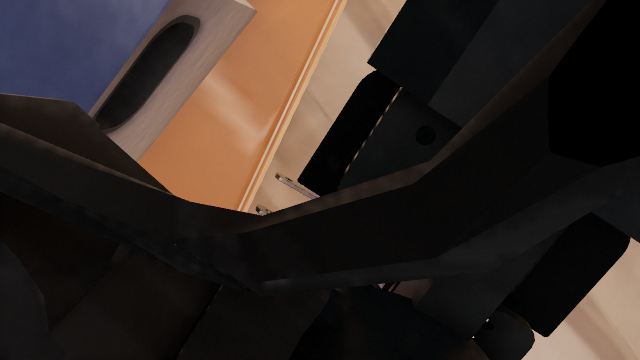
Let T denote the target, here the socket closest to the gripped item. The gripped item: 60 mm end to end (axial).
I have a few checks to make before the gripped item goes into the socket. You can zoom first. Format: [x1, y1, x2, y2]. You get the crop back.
[10, 0, 330, 320]
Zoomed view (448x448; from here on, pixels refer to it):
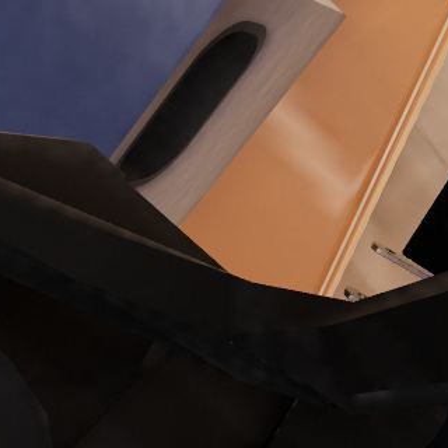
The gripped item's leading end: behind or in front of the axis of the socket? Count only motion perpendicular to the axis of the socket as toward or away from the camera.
in front
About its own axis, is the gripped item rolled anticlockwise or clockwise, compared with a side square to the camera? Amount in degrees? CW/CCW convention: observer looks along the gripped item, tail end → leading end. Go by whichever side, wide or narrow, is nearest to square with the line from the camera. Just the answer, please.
anticlockwise, 11 degrees
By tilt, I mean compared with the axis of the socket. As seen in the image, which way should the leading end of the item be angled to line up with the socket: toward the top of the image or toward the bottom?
top
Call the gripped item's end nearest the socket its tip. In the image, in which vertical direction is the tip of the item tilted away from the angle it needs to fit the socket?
Down
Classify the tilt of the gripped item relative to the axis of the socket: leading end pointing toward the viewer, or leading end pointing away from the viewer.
toward
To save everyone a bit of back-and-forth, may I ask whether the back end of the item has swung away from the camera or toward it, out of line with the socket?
Away
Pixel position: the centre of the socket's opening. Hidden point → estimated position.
[190, 108]
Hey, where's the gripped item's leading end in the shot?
[358, 267]
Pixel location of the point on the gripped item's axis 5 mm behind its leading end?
[376, 277]
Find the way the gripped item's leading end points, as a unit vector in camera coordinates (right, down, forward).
[-0.85, -0.49, -0.20]
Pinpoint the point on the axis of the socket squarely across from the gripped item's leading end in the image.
[363, 260]
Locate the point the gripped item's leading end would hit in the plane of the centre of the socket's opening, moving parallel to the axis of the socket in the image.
[182, 113]
